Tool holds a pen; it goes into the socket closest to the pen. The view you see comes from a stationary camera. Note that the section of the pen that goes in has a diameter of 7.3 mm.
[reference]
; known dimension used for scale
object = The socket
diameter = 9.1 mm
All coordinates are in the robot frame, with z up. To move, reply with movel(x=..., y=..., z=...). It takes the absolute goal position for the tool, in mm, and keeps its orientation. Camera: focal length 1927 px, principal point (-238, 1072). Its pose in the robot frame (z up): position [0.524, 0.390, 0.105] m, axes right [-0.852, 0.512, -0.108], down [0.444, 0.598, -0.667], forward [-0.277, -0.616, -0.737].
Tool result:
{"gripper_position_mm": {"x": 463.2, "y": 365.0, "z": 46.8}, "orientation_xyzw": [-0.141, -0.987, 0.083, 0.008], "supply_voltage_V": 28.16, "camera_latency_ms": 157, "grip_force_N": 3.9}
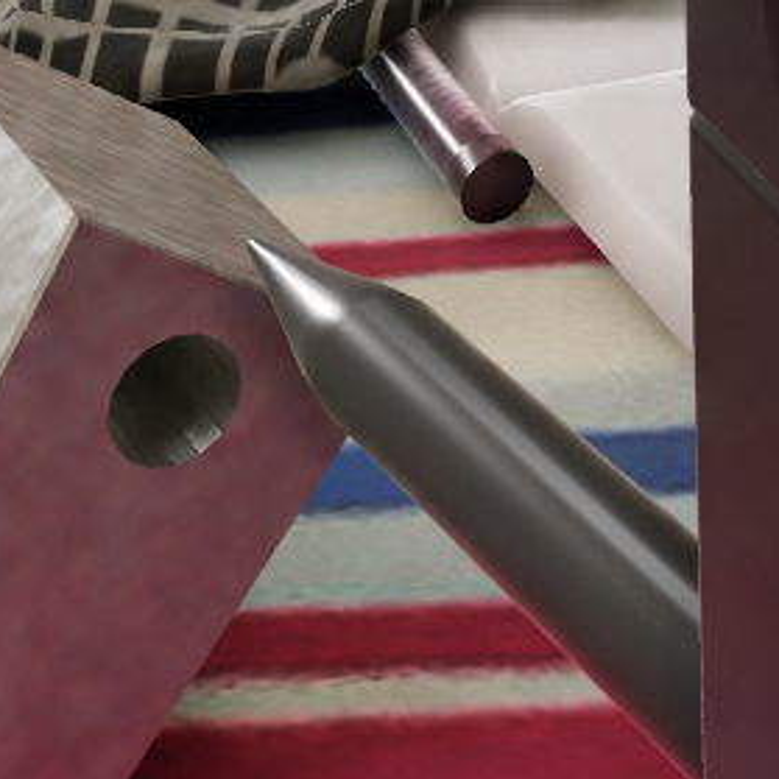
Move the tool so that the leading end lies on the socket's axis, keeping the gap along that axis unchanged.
movel(x=467.4, y=363.7, z=37.3)
